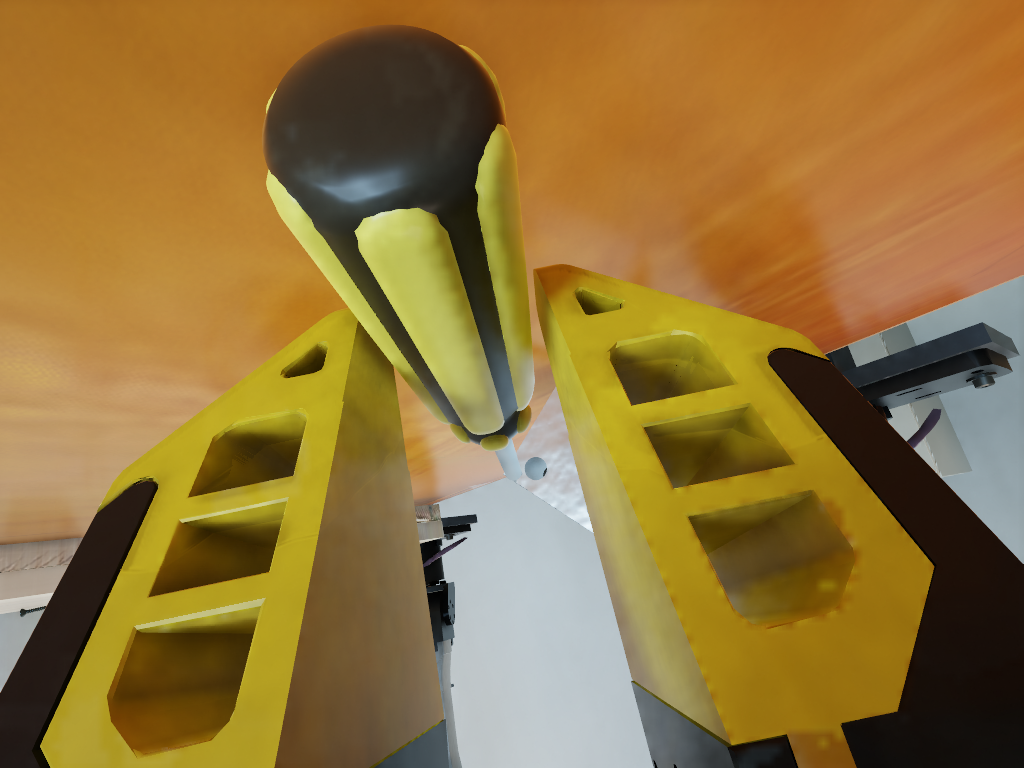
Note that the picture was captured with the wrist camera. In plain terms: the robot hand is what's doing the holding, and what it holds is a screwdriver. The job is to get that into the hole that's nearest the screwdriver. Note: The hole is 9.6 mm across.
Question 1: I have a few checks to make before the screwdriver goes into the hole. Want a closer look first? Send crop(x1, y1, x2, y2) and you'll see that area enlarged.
crop(480, 450, 580, 550)
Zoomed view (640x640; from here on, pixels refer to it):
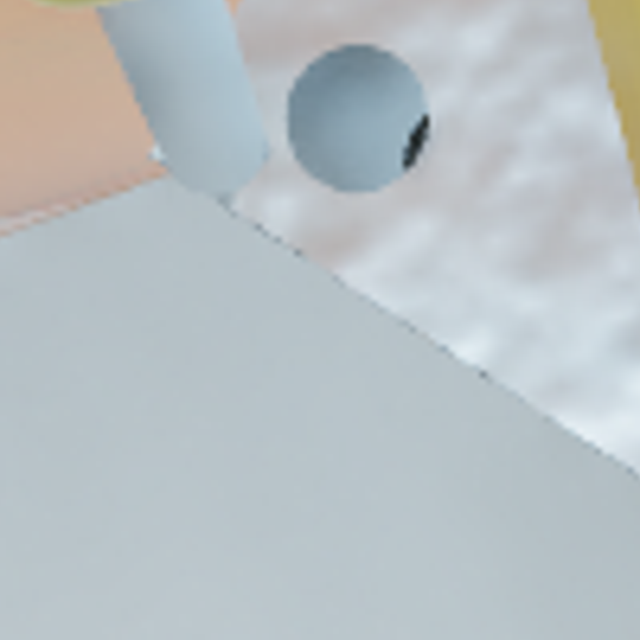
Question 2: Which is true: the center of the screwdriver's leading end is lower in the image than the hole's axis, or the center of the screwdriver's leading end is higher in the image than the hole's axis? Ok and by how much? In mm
lower, 6 mm
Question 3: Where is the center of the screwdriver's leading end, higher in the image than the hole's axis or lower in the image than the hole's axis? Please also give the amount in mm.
lower, 6 mm
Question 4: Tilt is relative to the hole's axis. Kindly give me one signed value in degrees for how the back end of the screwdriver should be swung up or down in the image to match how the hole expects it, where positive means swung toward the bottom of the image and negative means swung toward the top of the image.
+9°
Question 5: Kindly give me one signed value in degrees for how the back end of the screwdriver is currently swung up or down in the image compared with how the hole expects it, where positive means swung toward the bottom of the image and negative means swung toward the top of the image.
-9°
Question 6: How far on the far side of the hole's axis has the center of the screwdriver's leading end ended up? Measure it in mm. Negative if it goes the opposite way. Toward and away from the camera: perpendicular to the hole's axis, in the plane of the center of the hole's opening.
-3
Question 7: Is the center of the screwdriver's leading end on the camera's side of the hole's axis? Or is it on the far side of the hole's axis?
camera's side
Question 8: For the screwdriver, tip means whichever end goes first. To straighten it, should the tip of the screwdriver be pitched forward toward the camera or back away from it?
The tip should be pitched forward toward the camera.
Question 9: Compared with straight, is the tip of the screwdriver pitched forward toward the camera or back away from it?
The tip is pitched back away from the camera.
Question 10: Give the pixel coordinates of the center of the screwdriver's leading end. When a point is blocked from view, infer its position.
(230,187)
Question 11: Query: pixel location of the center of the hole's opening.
(356,118)
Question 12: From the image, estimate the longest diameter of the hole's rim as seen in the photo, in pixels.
150 px
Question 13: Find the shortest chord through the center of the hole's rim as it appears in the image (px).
142 px
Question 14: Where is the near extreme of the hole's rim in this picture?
(425,142)
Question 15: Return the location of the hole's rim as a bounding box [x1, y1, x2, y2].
[285, 44, 428, 193]
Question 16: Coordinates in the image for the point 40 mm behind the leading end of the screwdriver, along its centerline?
(170,28)
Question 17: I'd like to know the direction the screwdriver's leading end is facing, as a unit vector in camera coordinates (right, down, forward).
[0.08, 0.34, 0.94]
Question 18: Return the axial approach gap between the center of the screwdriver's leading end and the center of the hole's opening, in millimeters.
30 mm
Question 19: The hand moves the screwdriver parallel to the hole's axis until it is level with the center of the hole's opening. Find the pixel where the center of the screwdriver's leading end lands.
(363,228)
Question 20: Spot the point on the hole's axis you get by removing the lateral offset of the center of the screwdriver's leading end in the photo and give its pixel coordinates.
(224,63)
